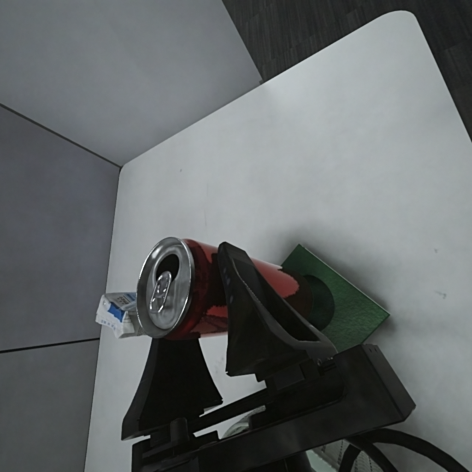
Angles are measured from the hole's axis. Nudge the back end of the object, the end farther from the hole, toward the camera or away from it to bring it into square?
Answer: Toward the camera
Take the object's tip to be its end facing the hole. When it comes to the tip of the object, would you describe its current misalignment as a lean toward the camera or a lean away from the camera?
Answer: Toward
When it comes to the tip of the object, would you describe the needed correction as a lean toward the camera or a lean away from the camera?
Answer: Away
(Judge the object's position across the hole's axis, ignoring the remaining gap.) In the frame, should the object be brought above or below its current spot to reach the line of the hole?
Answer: Below
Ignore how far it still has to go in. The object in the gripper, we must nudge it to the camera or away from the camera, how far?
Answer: To the camera, 11.9 mm.
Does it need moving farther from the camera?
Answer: No.
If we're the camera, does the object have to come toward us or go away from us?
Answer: toward us
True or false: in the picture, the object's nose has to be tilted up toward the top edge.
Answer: True
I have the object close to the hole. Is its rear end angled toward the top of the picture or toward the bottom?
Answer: Top
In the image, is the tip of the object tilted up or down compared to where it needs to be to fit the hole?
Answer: down
